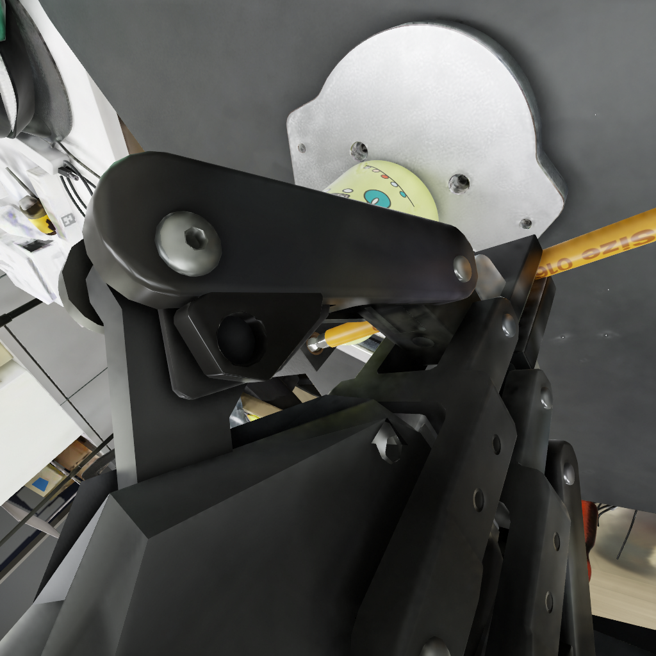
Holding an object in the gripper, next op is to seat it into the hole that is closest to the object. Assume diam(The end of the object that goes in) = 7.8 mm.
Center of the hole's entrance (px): (315, 343)
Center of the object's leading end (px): (310, 345)
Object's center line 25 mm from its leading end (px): (355, 329)
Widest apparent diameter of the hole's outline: 19 px
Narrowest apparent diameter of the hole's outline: 14 px
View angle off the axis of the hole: 41°
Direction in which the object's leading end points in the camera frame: [-0.74, 0.28, 0.61]
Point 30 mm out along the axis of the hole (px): (365, 333)
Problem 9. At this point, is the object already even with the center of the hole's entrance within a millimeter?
Yes
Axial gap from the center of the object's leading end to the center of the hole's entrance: 0.1 cm
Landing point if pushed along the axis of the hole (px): (309, 345)
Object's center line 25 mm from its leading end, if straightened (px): (351, 337)
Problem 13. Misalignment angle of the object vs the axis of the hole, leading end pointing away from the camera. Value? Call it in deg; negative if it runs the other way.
-9
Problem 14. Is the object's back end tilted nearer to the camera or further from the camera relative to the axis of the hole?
Further
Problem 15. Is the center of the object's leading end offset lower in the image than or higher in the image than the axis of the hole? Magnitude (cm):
0.1 cm lower
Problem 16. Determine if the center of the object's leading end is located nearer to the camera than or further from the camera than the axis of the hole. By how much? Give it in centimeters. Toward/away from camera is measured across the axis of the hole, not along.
0.4 cm nearer
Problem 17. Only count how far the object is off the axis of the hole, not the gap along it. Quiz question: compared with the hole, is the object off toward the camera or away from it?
Toward it
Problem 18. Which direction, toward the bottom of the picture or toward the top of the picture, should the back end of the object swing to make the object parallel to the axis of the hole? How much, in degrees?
7° down
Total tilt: 11°
